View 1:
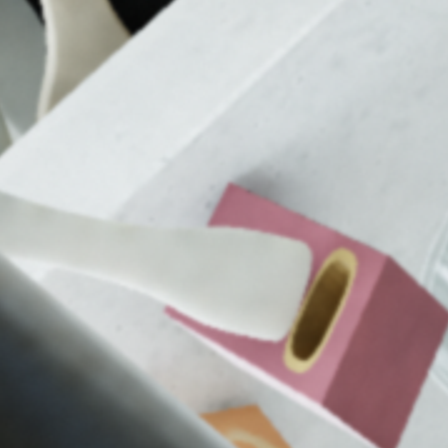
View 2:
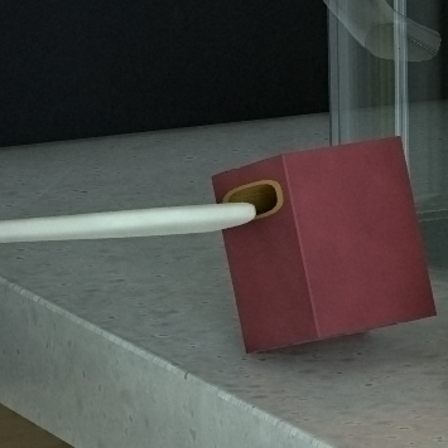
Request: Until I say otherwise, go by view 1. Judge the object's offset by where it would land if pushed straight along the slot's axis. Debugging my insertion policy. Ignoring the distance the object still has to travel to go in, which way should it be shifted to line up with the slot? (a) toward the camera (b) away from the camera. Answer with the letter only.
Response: a
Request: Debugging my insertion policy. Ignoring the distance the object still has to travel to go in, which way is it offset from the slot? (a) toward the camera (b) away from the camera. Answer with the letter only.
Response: b
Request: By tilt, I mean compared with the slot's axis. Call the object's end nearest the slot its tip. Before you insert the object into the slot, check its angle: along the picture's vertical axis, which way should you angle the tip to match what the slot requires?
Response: Down
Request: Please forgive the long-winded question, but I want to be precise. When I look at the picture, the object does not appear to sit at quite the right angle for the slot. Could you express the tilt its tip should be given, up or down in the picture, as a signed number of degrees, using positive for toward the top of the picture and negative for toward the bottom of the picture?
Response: -14°
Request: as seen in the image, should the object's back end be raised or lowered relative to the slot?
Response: it should be raised.
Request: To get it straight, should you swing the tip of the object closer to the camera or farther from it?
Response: closer
